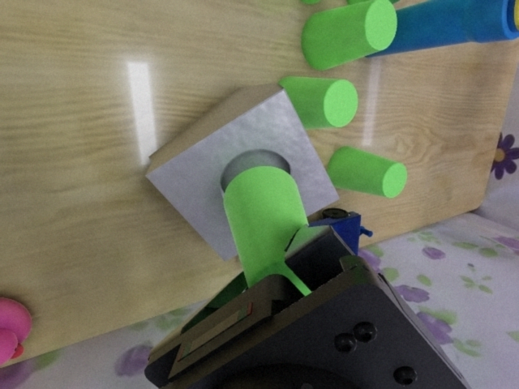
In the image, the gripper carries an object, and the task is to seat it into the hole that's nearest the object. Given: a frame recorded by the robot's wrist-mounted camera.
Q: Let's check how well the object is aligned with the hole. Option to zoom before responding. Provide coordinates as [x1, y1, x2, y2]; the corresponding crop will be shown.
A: [170, 130, 370, 330]
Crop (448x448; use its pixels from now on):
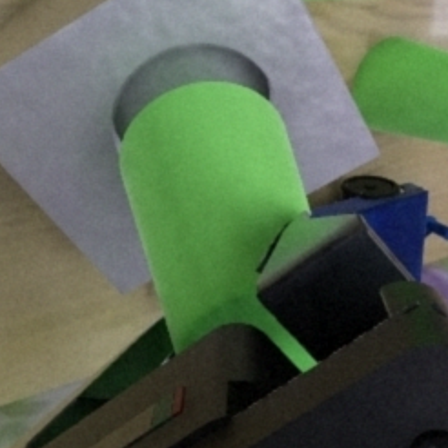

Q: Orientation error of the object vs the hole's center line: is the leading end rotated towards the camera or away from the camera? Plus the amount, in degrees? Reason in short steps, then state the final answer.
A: Leading end at (204, 156)
50 mm back along its center line: (233, 252)
If it were straight, that would be at (228, 241)
The difference has a component of 11.9 px away from the camera
At about 2.63 px/mm, that's 11.9 / 2.63 = 4.5 mm
Its tail end leans asin(4.5 / 50) = 5° that way, so its leading end points towards the camera
Answer: towards, 5 deg

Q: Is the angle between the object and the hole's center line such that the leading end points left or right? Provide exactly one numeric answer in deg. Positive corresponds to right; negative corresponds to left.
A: -1
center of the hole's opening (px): (195, 122)
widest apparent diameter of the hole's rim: 168 px
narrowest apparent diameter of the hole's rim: 147 px
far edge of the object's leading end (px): (221, 216)
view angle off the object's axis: 37 deg
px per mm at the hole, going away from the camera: 2.3
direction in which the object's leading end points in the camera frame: [-0.17, -0.56, 0.81]
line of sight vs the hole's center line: 28 deg
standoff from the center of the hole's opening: 21.2 mm
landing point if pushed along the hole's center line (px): (197, 128)
